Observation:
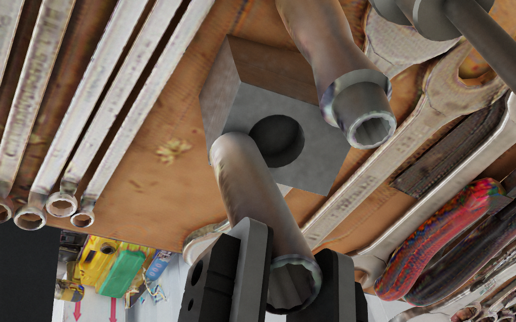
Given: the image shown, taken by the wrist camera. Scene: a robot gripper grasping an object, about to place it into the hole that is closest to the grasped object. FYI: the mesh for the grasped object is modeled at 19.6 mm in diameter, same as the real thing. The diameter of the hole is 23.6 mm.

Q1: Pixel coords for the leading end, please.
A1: (233, 154)
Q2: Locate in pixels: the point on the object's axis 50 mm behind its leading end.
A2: (258, 214)
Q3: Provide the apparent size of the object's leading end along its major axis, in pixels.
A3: 50 px
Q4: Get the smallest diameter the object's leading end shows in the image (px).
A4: 45 px
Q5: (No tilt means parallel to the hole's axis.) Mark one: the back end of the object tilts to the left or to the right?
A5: right
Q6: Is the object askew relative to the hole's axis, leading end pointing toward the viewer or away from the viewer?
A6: away
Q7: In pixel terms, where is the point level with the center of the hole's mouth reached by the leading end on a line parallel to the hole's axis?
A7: (233, 153)
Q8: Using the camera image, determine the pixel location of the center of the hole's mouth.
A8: (276, 141)
